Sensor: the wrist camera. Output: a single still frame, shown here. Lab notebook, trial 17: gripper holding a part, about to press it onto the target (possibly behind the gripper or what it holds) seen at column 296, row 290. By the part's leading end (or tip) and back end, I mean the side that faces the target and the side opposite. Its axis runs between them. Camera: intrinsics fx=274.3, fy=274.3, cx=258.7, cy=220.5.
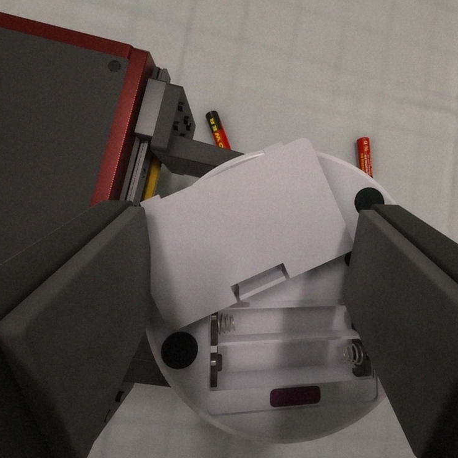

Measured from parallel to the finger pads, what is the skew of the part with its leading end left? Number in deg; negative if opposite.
0

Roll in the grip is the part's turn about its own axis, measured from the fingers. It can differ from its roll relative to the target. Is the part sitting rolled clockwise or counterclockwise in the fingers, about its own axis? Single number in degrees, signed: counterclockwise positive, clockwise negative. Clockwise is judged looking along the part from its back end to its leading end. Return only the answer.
25

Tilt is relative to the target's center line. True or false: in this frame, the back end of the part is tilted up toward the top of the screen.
False

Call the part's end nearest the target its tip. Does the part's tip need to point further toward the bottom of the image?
Yes

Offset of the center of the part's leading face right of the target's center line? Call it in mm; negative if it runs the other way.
-12.1

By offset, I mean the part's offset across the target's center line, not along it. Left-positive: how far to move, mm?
-12.1 mm

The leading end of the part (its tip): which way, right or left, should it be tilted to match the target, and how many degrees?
Left, 6°

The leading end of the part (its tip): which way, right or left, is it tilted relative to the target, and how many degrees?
Right, 6°

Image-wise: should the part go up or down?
Down

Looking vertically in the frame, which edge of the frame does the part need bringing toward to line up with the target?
The bottom edge
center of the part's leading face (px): [257, 273]
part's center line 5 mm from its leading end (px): [258, 277]
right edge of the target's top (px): [427, 286]
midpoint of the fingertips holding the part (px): [252, 257]
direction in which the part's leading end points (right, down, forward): [-0.05, -0.03, 1.00]
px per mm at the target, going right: 3.3
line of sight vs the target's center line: 19 degrees
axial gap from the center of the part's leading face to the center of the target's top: 4.9 mm
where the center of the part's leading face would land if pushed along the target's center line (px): [255, 271]
